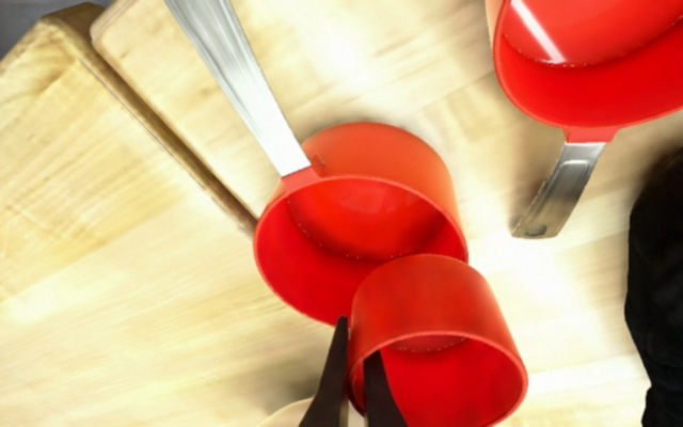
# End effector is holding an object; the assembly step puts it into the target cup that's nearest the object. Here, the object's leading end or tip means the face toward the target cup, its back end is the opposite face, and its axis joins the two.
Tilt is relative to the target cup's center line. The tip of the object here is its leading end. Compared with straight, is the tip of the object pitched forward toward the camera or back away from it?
The tip is pitched back away from the camera.
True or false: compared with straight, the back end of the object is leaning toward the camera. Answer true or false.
true
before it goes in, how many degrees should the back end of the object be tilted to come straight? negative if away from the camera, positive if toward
-5°
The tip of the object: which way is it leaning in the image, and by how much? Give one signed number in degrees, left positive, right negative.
3°
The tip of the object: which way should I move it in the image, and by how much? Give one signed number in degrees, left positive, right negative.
-3°
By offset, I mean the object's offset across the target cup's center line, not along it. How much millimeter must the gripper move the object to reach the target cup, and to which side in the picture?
25.3 mm to the left
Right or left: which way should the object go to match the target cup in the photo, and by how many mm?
Left, 25.3 mm
